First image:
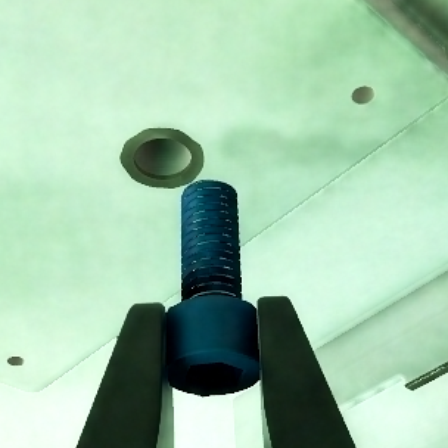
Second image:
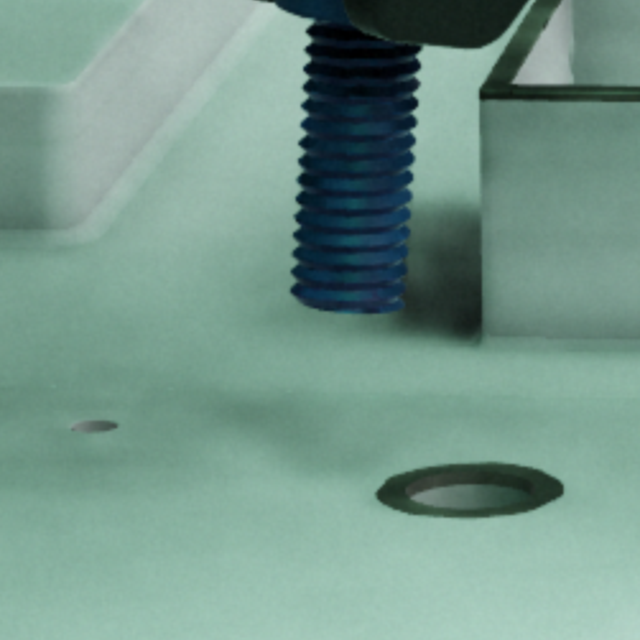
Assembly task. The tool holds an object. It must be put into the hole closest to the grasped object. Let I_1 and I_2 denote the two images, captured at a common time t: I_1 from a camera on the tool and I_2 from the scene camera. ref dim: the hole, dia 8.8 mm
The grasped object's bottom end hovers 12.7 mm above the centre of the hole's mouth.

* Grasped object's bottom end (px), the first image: [209, 194]
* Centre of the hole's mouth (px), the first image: [162, 159]
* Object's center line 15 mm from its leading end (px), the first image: [211, 286]
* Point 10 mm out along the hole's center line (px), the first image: [162, 207]
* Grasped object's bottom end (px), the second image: [347, 301]
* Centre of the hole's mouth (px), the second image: [470, 490]
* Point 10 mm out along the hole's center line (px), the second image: [468, 348]
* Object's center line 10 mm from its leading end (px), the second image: [356, 156]
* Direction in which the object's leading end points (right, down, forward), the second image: [-0.05, 0.96, 0.28]
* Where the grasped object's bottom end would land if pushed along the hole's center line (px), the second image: [351, 481]
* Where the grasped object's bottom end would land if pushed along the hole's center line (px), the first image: [206, 133]
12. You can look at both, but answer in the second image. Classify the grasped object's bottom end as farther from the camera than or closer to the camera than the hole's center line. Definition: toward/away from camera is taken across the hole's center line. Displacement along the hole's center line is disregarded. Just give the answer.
Farther
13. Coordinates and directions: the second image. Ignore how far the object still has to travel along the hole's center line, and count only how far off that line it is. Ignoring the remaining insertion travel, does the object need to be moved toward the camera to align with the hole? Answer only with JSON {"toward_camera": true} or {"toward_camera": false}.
{"toward_camera": true}
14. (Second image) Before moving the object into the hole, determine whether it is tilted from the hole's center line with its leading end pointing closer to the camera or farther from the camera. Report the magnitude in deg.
2 degrees closer
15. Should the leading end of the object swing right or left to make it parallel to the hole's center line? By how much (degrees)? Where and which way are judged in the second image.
5 degrees right
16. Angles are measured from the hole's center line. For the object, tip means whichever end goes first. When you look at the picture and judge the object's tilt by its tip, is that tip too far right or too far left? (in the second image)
The tip is too far left.
